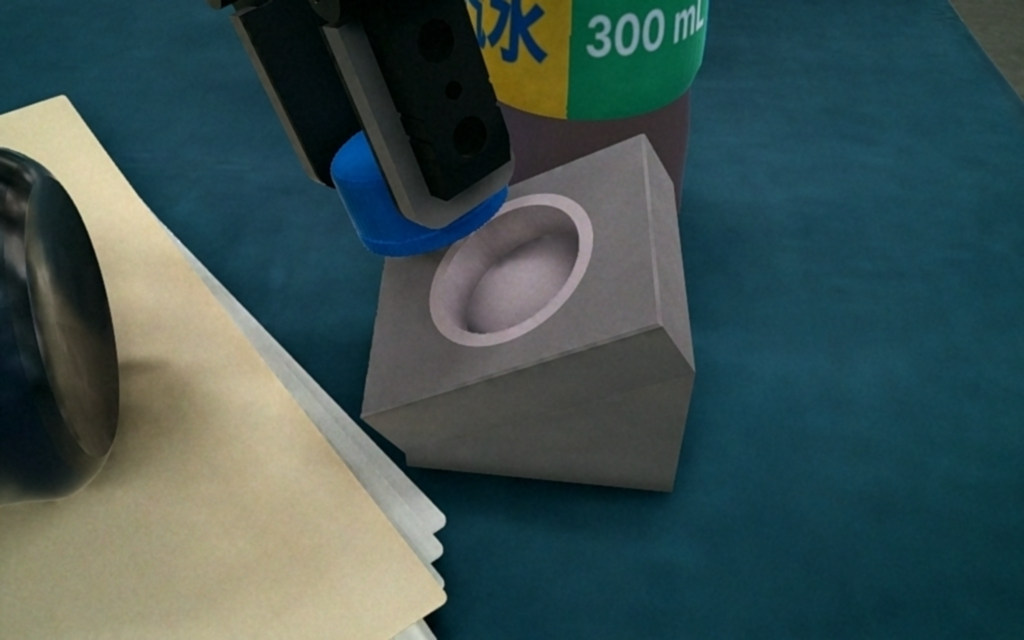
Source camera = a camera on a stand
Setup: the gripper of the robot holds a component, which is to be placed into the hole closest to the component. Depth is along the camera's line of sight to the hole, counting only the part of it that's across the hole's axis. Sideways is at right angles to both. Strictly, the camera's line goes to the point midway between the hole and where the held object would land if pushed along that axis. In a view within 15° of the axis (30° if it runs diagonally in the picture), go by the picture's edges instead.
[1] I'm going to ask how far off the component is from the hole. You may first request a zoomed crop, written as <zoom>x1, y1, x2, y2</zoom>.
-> <zoom>280, 70, 620, 410</zoom>
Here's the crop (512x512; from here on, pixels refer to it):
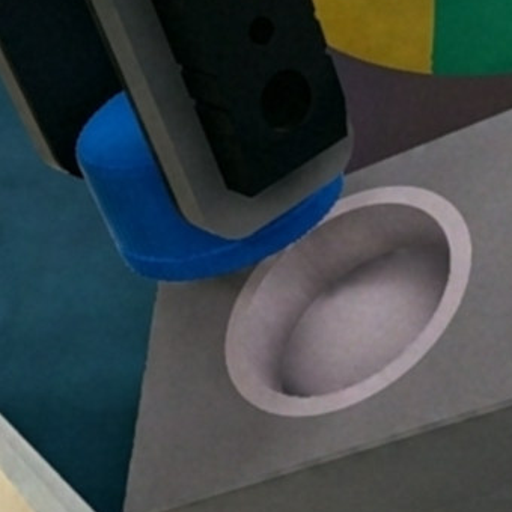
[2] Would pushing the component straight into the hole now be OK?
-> Not yet. Swing the component's back end 16° left and 7° to the near side, pivoting on its leading end. Shift the component 3.9 mm right and 9.7 mm to the near side. Then push it straight in.
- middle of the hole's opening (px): (343, 296)
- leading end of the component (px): (232, 212)
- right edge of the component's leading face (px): (336, 161)
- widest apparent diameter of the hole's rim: 239 px
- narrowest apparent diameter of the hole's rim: 153 px
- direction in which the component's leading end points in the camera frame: [0.31, 0.77, 0.56]
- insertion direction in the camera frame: [0.49, 0.55, 0.67]
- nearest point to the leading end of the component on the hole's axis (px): (284, 226)
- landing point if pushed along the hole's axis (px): (292, 281)
